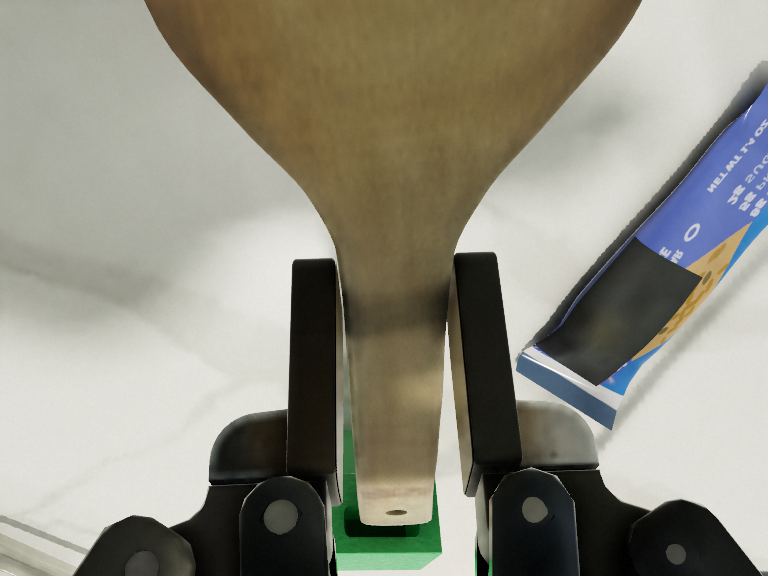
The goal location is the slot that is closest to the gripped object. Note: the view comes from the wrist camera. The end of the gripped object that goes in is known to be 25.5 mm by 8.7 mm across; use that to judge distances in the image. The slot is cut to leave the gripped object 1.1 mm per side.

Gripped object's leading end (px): (396, 514)
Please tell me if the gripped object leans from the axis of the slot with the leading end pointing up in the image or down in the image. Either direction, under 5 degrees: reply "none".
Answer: none
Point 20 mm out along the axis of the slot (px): (396, 505)
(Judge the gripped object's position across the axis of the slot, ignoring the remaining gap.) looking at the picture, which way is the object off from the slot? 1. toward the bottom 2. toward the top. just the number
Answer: 2
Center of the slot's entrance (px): (382, 521)
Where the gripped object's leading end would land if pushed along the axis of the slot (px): (396, 515)
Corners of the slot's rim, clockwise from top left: (343, 505), (417, 506), (420, 536), (344, 536)
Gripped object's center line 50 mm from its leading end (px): (396, 472)
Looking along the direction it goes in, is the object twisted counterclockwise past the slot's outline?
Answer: No.
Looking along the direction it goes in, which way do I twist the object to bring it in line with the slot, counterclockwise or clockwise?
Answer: Twist it 2° counterclockwise.
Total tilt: 15 degrees
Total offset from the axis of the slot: 5.8 mm
